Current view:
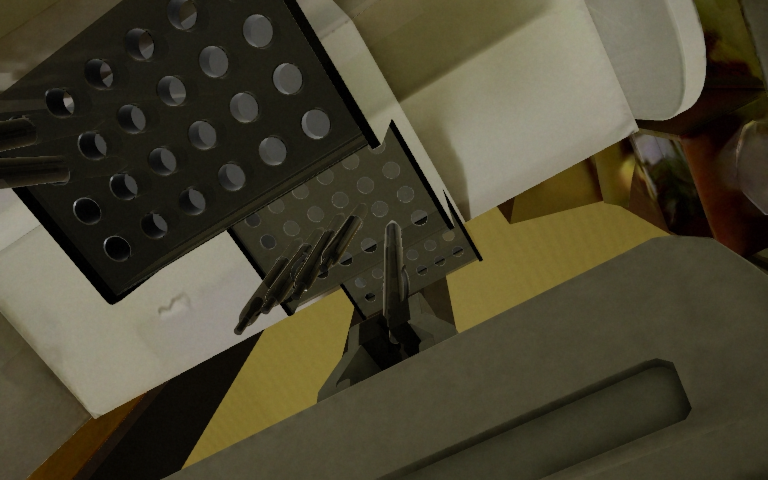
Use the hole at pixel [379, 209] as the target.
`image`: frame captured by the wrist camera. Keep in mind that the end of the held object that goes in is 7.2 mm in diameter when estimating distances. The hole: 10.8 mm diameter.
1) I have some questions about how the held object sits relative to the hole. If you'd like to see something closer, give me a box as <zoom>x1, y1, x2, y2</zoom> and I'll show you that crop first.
<zoom>360, 150, 460, 250</zoom>
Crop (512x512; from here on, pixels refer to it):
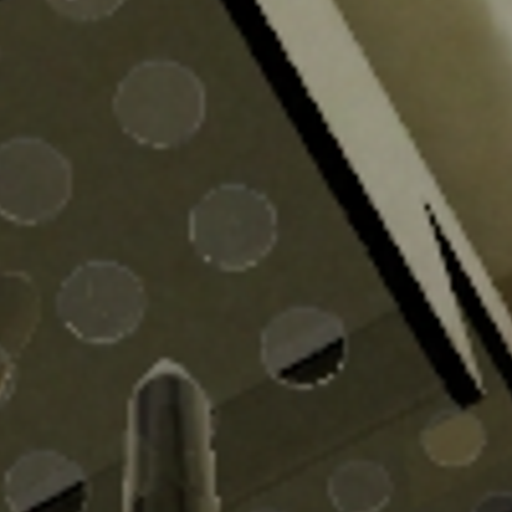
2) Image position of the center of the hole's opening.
[101, 303]
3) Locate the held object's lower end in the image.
[167, 371]
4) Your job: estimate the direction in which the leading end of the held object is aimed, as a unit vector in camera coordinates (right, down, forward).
[0.01, -0.36, 0.93]
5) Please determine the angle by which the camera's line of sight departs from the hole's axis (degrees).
15°
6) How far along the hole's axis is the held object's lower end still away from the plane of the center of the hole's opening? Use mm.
Unclear from nearly end-on: roughly 0 to 13 mm. A side view would help.
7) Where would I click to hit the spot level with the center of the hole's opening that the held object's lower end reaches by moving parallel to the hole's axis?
[169, 356]
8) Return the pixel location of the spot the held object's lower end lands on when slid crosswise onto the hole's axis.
[97, 318]
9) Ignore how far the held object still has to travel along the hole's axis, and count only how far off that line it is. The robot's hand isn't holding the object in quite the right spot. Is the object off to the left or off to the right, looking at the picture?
It's off to the right.
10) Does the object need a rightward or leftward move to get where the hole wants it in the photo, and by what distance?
Leftward, 10.3 mm
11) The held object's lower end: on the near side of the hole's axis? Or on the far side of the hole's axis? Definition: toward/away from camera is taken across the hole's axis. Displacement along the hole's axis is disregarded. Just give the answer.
far side
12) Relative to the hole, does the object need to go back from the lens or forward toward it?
Forward toward the lens, 5.5 mm.
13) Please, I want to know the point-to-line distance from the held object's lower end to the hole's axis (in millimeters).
11.7 mm
